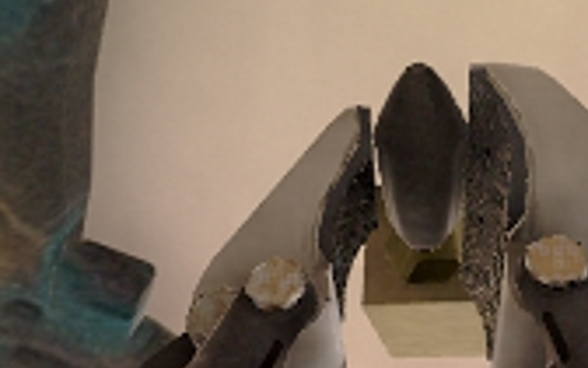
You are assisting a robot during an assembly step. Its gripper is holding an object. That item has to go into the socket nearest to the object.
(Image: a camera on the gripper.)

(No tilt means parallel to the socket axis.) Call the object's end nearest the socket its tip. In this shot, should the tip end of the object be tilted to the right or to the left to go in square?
It should be tilted to the right.

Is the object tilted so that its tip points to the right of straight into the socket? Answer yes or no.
no

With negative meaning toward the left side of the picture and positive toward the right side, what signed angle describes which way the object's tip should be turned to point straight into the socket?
+8°

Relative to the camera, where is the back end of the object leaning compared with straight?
Away from the camera
